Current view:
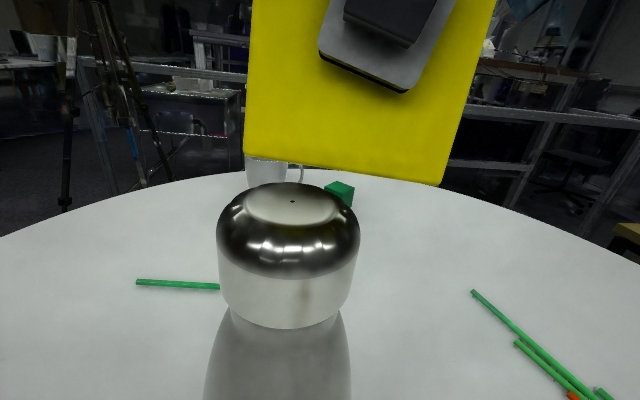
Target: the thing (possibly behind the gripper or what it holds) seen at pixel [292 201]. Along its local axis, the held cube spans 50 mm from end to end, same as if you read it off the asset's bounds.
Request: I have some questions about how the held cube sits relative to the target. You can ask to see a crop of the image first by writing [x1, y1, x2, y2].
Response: [220, 30, 520, 330]
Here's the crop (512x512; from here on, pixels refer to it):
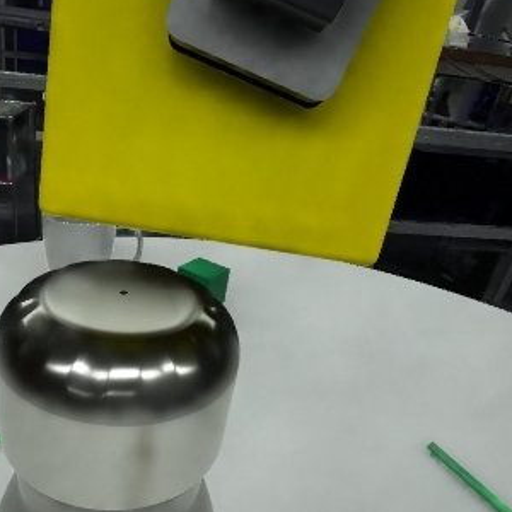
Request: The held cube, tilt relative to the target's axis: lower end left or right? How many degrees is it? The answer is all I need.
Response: left, 2°
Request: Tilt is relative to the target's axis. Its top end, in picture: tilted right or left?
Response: right
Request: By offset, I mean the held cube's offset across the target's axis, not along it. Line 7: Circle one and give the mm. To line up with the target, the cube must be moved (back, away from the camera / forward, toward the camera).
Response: Forward, toward the camera, 16.0 mm
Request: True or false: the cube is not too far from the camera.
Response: False
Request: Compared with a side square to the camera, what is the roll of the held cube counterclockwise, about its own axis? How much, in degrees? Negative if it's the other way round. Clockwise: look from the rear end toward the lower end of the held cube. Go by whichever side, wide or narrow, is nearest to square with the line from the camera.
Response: +3
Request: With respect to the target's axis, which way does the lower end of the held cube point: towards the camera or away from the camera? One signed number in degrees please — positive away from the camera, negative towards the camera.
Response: -9
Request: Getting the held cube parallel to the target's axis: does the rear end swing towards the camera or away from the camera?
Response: towards
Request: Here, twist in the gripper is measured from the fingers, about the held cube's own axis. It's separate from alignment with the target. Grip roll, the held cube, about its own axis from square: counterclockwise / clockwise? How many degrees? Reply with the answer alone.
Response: counterclockwise, 2°
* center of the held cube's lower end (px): x=202, y=215
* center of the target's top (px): x=124, y=292
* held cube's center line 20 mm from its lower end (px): x=221, y=103
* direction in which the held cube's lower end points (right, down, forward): [-0.15, 0.94, 0.31]
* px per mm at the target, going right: 5.9
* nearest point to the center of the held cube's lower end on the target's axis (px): x=128, y=237
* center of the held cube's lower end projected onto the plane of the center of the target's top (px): x=195, y=263
